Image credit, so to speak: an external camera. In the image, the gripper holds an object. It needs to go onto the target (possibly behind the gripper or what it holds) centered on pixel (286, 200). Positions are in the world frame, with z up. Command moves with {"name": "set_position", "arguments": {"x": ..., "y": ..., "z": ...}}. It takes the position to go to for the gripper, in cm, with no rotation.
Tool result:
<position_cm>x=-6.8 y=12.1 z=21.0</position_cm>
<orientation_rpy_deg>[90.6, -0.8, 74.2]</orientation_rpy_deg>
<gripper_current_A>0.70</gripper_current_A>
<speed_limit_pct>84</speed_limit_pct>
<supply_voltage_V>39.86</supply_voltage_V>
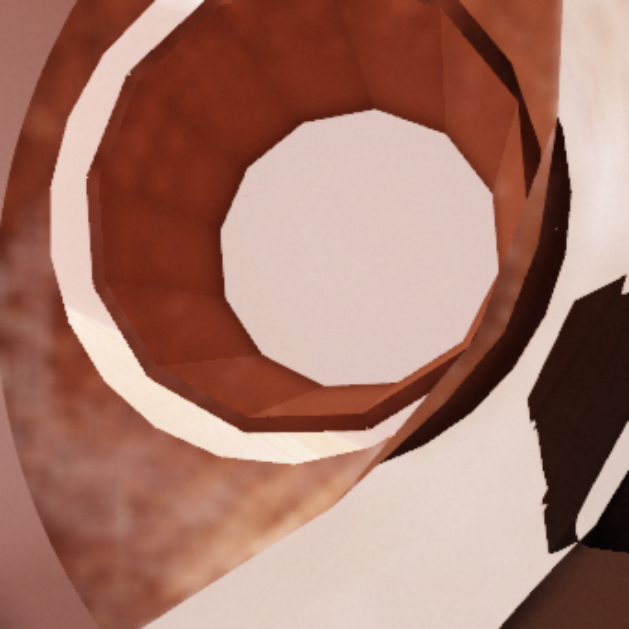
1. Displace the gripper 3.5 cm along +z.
{"name": "set_position", "arguments": {"x": -6.8, "y": 12.1, "z": 24.5}}
